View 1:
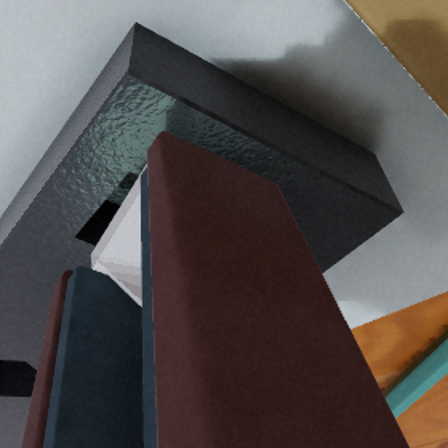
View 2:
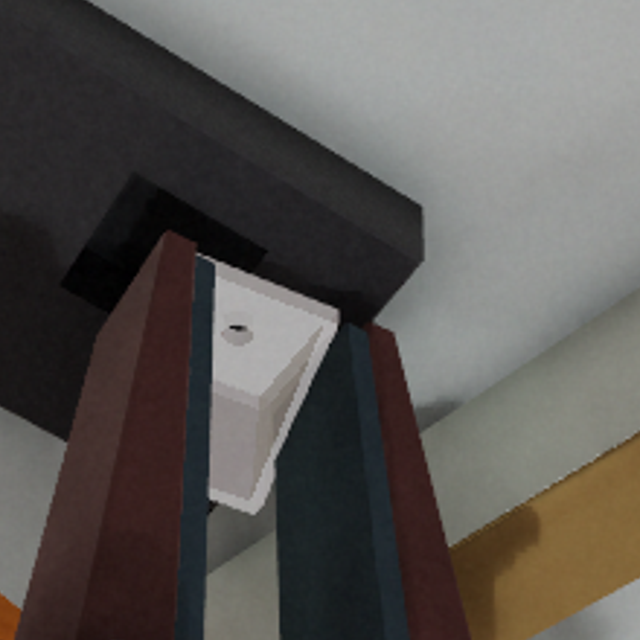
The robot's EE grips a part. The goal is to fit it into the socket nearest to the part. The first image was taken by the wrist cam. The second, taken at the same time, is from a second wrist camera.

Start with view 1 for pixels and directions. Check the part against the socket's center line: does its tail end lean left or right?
right
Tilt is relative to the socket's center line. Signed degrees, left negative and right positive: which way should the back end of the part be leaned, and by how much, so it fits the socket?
-14°
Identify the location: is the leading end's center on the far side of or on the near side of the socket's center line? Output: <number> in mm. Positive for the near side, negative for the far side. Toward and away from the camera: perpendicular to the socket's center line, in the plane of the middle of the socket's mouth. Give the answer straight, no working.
11.2
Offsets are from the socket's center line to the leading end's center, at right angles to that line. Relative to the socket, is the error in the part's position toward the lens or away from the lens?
Toward the lens
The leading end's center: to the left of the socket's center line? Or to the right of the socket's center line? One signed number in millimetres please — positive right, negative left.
4.4
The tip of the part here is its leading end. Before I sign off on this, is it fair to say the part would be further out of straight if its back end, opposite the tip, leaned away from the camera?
No
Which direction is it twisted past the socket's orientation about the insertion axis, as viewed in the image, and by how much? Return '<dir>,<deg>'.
counterclockwise,4
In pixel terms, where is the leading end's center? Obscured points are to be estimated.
(176, 221)
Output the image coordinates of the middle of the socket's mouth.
(152, 228)
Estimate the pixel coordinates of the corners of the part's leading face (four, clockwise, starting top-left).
(148, 161), (260, 189), (200, 271), (90, 254)
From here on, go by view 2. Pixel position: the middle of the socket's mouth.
(161, 268)
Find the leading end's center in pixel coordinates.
(232, 328)
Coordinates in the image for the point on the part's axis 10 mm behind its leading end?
(226, 387)
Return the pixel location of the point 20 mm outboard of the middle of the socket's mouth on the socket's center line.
(132, 353)
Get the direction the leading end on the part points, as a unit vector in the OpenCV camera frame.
[0.07, -0.66, 0.75]
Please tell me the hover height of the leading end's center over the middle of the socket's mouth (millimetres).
7.1
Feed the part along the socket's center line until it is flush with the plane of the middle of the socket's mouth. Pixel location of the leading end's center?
(239, 300)
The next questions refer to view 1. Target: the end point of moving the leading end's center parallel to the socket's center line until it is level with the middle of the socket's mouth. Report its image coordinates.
(176, 188)
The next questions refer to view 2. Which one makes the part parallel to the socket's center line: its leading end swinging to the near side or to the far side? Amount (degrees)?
13° to the far side
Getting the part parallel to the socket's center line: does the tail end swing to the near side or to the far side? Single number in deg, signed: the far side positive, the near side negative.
-13
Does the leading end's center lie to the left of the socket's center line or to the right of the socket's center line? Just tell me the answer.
right
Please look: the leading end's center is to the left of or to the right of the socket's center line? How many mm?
11.9 mm right
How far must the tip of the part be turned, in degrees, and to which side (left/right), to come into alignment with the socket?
6 degrees, right
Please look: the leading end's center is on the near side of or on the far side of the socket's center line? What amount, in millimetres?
1.6 mm to the far side
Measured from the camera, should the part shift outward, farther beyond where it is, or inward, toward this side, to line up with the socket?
Inward
